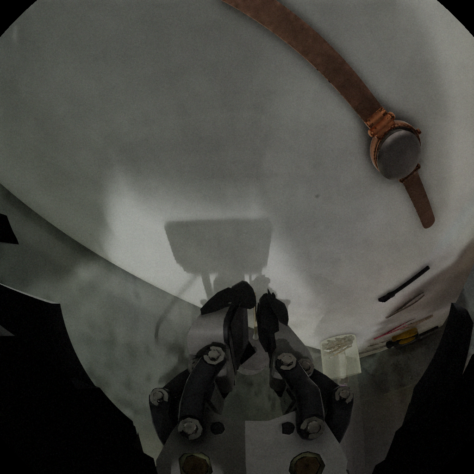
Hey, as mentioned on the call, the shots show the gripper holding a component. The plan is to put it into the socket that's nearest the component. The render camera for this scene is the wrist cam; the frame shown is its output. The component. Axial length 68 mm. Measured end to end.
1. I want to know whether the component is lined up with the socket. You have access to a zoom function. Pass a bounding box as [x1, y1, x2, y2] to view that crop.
[210, 280, 310, 380]
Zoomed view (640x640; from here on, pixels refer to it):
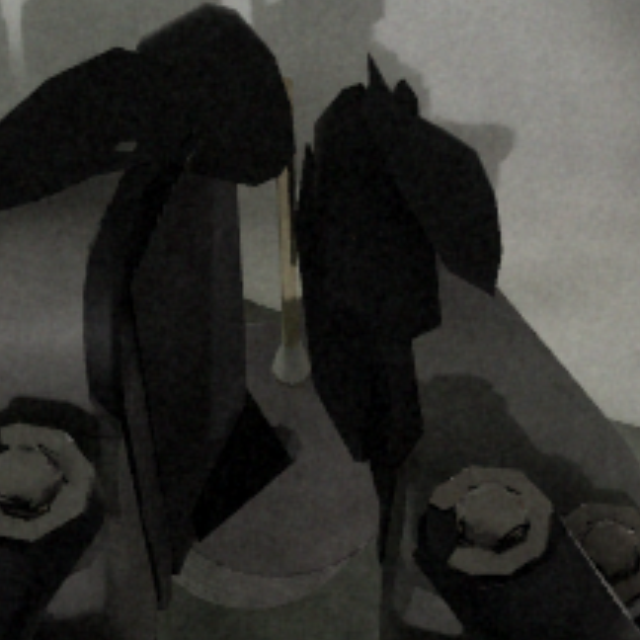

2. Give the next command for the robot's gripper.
Tilt the component's tail end 5.9° right and 9.7° toward the bottom of the picture, pivoting on its leading end. Move the component 4.9 mm toward the bottom of the picture. Then guide it straight in.
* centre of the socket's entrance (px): (277, 446)
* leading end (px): (292, 382)
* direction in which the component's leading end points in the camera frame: [0.08, 0.79, 0.61]
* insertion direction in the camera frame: [-0.02, 0.67, 0.74]
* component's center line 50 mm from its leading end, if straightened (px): (341, 258)
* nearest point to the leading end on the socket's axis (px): (290, 417)
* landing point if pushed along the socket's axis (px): (279, 414)
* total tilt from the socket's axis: 11.4°
